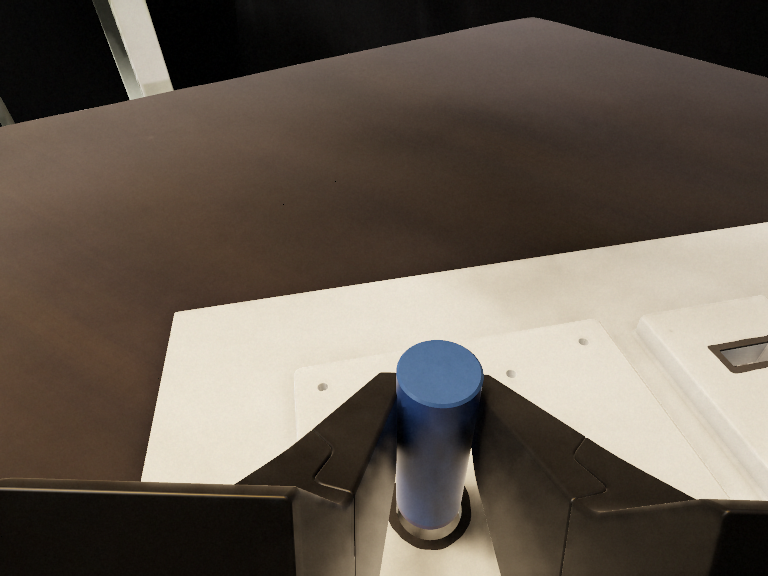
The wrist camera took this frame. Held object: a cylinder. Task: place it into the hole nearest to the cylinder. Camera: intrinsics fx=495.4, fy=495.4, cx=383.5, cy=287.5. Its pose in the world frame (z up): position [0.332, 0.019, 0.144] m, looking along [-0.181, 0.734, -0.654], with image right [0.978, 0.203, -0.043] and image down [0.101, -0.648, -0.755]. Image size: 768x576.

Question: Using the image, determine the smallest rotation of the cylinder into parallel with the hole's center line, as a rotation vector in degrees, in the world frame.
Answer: [0, -2, 0]

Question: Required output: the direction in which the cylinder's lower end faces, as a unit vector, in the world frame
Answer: [-0.03, 0.00, -1.00]

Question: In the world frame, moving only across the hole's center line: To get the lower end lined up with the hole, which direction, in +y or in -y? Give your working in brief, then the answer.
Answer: Move right ≈ 0.2 mm, along [0.99, 0.10, 0.00]
Move away from the camera ≈ 1.6 mm, along [-0.10, 0.99, 0.00]
y: 0.2 × 0.1 + 1.6 × 0.99 = 1.6 mm
Answer: +y

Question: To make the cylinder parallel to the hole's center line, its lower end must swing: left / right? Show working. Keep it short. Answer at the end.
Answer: Lower end at [428, 497]
30 mm back along its center line: [434, 428]
If it were straight, that would be at [430, 428]
The difference has a component of 4.1 px right
At about 4.81 px/mm, that's 4.1 / 4.81 = 0.9 mm
Its back end leans asin(0.9 / 30) = 2° that way, so its lower end points left
Answer: right

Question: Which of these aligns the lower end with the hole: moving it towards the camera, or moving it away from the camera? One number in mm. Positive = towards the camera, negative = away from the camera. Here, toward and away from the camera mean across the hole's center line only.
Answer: -1.6

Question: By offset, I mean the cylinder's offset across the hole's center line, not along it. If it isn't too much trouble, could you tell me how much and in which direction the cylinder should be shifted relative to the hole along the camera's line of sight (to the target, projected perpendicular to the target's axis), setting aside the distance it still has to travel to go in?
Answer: 1.6 mm away from the camera

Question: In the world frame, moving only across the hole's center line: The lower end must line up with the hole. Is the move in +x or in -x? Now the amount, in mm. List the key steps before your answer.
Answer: Move right ≈ 0.2 mm, along [0.99, 0.10, 0.00]
Move away from the camera ≈ 1.6 mm, along [-0.10, 0.99, 0.00]
x: 0.2 × 0.99 + 1.6 × -0.1 = 0.0 mm
Answer: 0.0 mm

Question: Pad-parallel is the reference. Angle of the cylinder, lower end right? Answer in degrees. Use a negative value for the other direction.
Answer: 0

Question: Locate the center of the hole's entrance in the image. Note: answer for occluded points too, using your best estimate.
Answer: [428, 506]

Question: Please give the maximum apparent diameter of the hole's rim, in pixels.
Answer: 67 px

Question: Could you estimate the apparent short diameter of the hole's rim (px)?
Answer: 63 px

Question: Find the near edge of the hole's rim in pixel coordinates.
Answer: [427, 540]

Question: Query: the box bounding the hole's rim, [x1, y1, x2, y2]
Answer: [396, 475, 461, 540]

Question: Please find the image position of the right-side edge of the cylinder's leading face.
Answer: [460, 500]

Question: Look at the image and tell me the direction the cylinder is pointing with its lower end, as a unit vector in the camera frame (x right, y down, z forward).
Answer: [0.02, 0.76, 0.66]

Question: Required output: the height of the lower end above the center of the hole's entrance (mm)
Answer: 7.9 mm

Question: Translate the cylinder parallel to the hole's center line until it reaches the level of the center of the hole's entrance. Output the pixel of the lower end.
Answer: [427, 512]

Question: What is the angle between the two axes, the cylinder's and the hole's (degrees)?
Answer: 2 degrees
